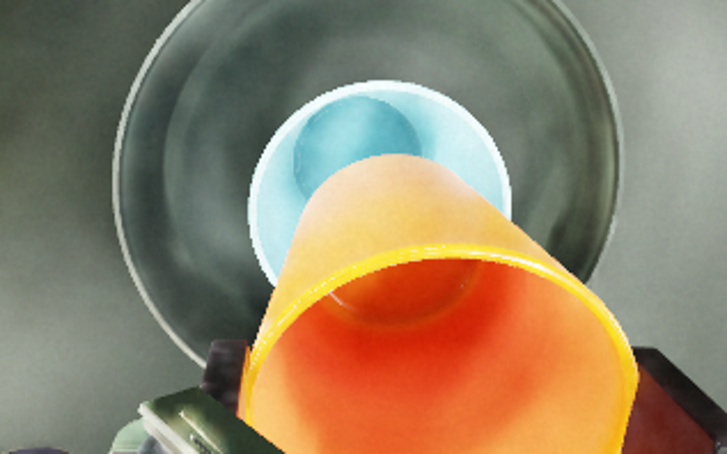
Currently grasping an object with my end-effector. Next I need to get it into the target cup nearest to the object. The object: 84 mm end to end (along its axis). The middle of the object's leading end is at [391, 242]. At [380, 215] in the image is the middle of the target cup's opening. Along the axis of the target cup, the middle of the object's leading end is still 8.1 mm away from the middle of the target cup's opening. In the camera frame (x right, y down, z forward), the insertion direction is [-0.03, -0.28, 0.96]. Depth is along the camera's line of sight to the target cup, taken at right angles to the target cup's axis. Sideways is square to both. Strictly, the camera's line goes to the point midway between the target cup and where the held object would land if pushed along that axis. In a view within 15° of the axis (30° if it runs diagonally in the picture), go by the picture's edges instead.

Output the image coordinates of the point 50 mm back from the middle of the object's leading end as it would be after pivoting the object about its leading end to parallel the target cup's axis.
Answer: [418, 306]
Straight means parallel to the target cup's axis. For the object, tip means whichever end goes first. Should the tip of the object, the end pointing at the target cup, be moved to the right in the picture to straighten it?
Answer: No
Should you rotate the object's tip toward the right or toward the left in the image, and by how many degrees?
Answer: Toward the left, 4°
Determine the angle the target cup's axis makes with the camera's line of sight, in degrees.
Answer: 17 deg
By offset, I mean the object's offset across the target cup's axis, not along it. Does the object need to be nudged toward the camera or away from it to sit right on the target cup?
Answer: Toward it
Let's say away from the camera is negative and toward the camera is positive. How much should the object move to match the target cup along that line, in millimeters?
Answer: +6.3 mm
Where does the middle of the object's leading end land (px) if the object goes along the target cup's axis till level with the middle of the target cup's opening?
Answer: [387, 234]
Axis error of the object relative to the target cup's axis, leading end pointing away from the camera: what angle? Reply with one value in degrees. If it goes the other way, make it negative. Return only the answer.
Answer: -7
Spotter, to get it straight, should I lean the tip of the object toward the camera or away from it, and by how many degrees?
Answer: Away from the camera, 7°
